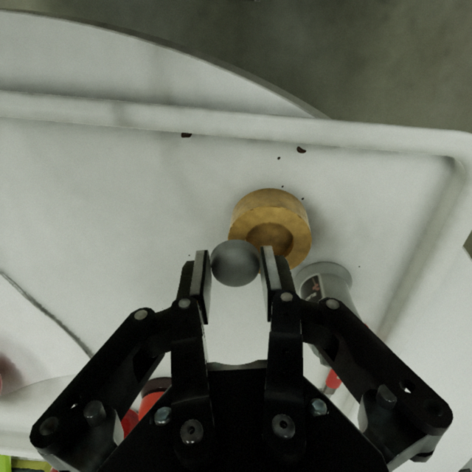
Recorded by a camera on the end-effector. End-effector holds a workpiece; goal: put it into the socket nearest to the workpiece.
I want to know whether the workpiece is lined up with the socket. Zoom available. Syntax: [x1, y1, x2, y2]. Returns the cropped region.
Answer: [130, 140, 330, 340]
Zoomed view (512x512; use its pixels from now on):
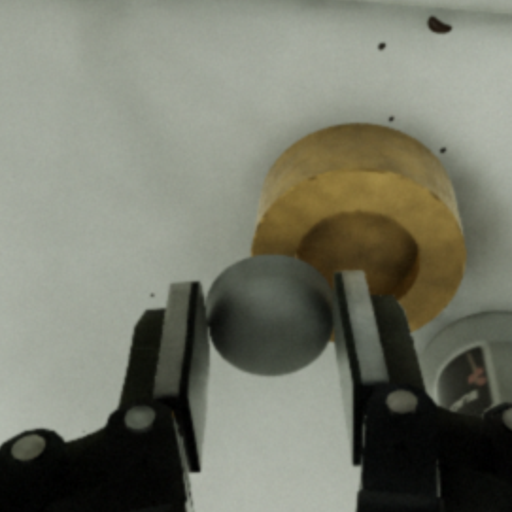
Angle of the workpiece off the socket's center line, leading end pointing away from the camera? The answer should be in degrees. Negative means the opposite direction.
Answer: 1
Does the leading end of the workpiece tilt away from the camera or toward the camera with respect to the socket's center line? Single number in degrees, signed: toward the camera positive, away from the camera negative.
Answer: -1
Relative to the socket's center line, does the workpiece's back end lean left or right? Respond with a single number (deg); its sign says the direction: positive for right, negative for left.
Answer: 6
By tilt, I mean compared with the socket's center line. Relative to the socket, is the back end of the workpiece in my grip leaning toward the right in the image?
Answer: Yes
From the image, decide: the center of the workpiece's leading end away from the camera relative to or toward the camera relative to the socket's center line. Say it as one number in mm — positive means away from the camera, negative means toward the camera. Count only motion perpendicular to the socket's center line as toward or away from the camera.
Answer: 0.7
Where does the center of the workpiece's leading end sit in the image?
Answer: (270, 307)
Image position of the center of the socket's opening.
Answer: (357, 263)
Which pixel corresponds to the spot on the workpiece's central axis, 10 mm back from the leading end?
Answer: (271, 335)
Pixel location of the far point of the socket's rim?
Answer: (352, 312)
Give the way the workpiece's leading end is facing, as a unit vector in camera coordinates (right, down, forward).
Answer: [-0.03, -0.55, 0.84]
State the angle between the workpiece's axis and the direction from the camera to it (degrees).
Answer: 37
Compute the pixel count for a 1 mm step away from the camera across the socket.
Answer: 3.3
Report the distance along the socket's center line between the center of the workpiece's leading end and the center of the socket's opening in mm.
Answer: 18.7 mm
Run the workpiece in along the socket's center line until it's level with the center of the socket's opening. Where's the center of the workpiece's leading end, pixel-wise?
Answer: (275, 261)
